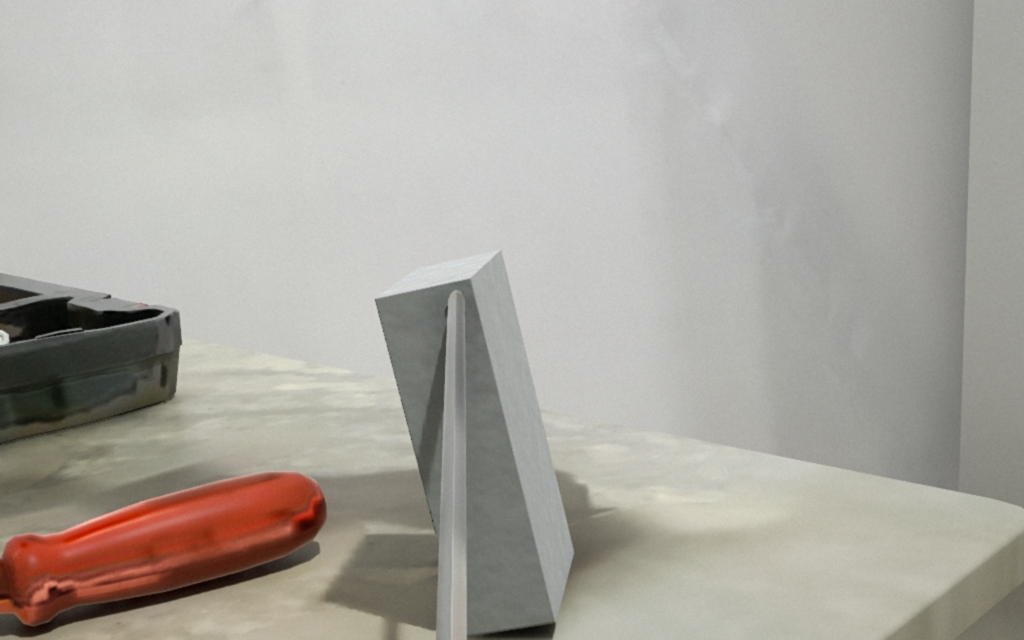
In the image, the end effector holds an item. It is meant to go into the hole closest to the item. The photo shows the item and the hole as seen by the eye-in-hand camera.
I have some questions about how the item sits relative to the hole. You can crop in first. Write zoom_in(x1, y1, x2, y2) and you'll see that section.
zoom_in(380, 250, 500, 370)
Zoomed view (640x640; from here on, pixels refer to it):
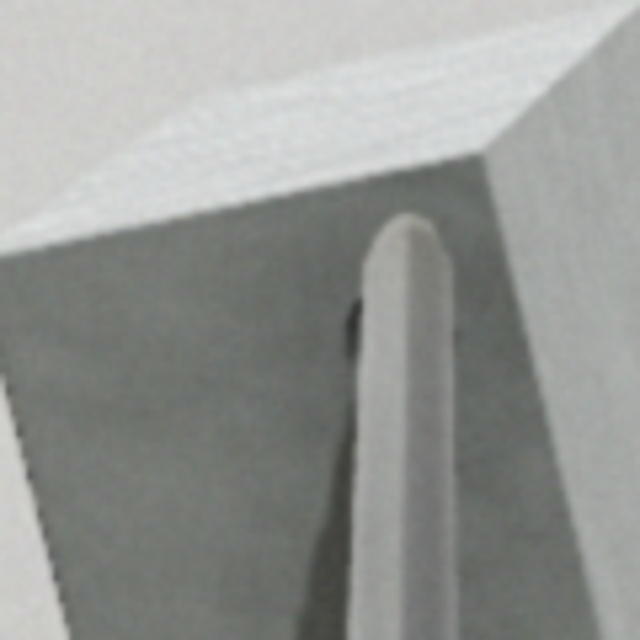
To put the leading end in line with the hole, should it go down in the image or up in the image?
down
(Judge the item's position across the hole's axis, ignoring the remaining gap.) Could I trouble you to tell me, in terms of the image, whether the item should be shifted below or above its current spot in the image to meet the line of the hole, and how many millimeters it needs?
Below, 5 mm
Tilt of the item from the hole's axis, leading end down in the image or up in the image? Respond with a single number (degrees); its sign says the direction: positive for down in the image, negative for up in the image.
-7.9
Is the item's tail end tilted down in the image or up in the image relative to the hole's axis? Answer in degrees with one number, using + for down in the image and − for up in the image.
+7.9
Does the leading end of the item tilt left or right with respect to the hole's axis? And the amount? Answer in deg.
10.5° left
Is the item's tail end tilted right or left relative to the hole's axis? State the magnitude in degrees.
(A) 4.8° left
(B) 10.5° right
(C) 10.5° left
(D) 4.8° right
B
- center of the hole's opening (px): (400, 340)
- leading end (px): (408, 227)
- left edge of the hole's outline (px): (342, 338)
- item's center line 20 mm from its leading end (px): (405, 373)
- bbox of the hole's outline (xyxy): [343, 282, 457, 398]
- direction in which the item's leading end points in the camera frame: [-0.04, -0.33, 0.94]
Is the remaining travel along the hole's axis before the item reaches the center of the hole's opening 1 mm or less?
yes
